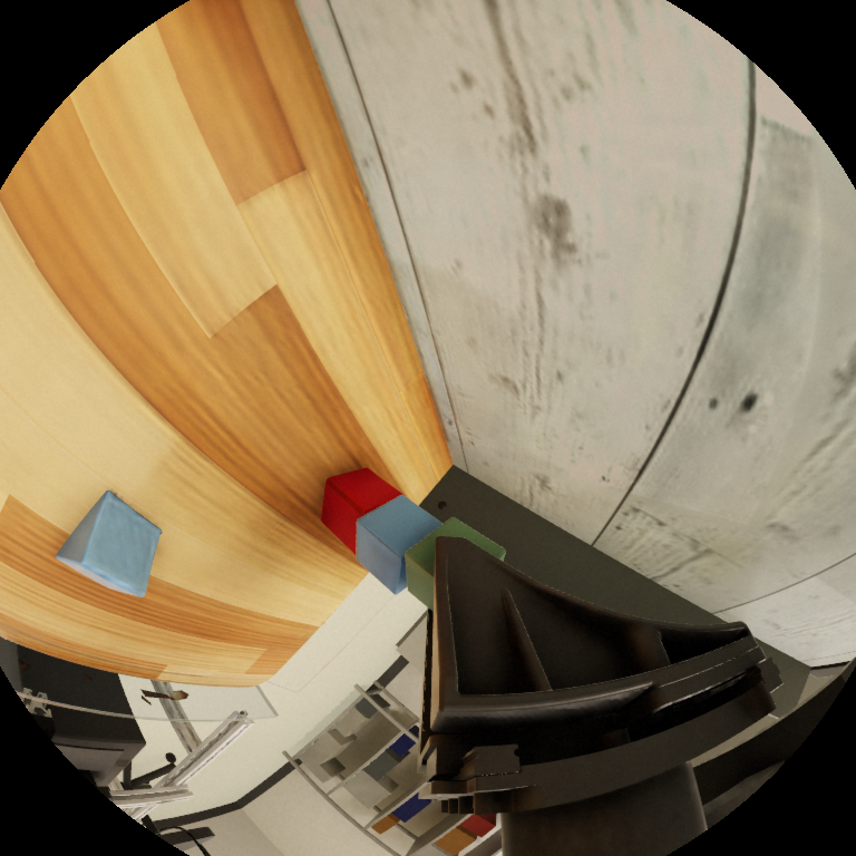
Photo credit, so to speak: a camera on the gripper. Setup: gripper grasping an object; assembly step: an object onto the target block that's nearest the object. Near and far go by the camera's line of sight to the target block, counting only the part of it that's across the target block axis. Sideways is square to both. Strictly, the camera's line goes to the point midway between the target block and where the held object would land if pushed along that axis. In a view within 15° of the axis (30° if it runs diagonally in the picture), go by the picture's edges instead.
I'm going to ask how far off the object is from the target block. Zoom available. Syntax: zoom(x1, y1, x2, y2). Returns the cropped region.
zoom(340, 460, 530, 650)
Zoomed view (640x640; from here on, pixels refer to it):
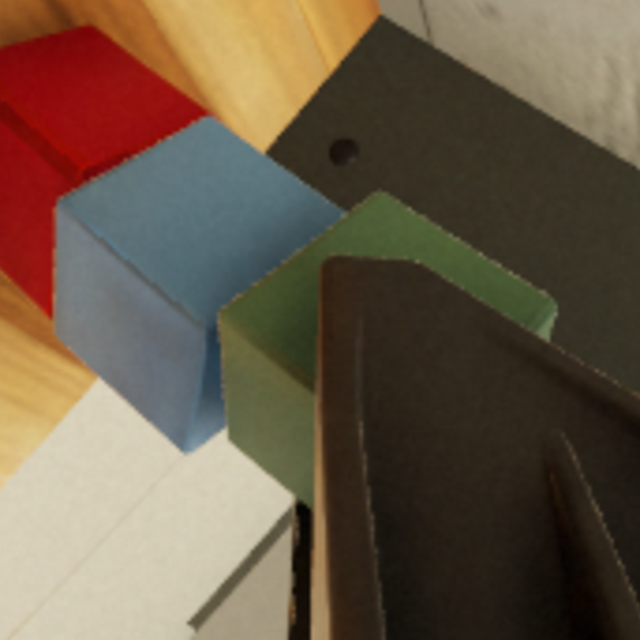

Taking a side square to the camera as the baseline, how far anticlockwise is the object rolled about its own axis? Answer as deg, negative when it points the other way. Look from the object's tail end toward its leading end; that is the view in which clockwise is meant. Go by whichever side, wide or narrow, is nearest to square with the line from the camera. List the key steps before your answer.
Across its leading end, its midline runs from (218, 380) to (373, 257)
Square to the camera, that would run from (231, 402) to (366, 230)
So it's rolled about 30° clockwise
Answer: -30

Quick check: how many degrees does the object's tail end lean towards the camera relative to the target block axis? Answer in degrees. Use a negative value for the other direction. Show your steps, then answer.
If it were straight, the object would be seen about 70° from end-on
It's seen about 65° from end-on
Its tail end leans 70 - 65 = 5° nearer to the camera, so its leading end points further from the camera
Answer: 5

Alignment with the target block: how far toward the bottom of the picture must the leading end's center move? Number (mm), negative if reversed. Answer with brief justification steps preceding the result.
Leading end at (299, 317), target block at (273, 343)
Gap along the axis ≈ 1.9 mm
Pushed straight on, it lands at (289, 308)
Its miss has a component of 36.9 px toward the top of the picture
Scale that way ≈ 7.44 px/mm
Offset = 36.9 / 7.44 = 5.0 mm
Answer: 5.0

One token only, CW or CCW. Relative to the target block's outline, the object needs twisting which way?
CW

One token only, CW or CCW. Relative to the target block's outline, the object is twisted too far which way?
CCW

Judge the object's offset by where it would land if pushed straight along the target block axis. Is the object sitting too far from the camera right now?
No

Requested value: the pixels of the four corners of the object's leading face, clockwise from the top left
(213, 308), (379, 183), (368, 322), (223, 440)

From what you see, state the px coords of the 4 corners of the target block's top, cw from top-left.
(209, 330), (362, 219), (324, 353), (186, 461)

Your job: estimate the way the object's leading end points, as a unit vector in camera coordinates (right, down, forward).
[-0.72, -0.36, 0.60]

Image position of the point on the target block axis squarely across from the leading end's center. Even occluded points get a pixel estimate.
(284, 351)
